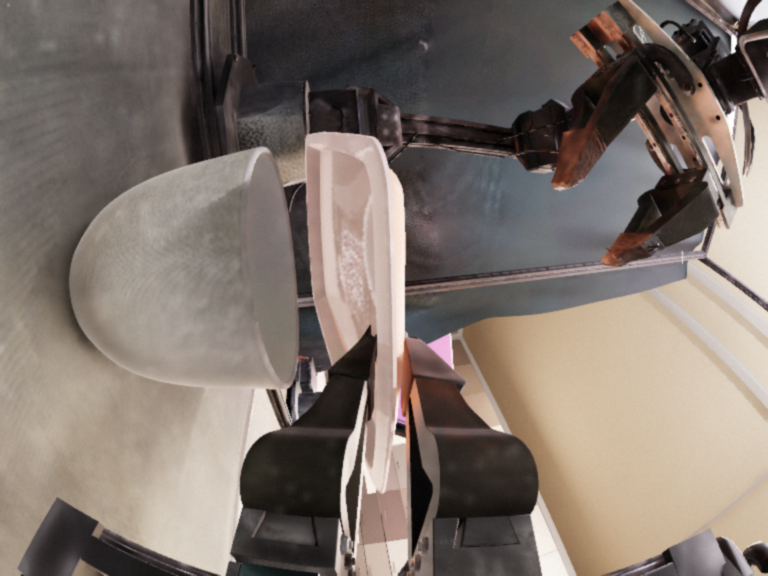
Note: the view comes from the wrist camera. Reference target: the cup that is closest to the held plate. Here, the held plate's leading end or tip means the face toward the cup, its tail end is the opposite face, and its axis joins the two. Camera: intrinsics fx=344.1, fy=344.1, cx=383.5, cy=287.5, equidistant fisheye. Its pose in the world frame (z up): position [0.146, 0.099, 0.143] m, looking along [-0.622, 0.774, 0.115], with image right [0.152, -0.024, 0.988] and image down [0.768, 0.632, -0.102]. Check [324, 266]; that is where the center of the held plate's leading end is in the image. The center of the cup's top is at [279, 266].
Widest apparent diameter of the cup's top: 245 px
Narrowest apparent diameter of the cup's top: 48 px
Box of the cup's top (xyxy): [245, 146, 299, 389]
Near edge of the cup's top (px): [247, 269]
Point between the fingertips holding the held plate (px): [391, 348]
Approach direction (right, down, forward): [-0.99, 0.10, -0.11]
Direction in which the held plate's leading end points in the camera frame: [-0.95, 0.11, -0.28]
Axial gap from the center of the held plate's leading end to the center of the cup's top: 22.2 mm
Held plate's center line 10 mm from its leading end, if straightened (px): [341, 264]
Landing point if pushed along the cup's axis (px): [286, 270]
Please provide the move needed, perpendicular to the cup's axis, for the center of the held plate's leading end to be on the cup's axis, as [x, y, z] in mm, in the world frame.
[12.0, -16.1, 0.0]
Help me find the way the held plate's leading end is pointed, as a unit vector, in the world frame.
[0.12, -0.13, -0.99]
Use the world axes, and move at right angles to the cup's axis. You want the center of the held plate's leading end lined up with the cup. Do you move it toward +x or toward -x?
+x
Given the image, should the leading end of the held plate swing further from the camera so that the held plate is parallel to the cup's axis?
Yes
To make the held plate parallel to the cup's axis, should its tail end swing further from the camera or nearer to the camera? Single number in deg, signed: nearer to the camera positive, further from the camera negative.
10
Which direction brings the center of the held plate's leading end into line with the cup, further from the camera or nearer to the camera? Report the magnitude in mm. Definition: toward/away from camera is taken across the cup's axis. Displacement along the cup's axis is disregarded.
Hard to tell from this view: probably between 27.0 mm nearer and 15.0 mm nearer. A closer look or another angle would help.
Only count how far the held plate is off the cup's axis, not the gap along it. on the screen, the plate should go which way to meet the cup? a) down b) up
b
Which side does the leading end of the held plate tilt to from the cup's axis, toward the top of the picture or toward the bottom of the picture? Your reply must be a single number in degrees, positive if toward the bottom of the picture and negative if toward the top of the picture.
0
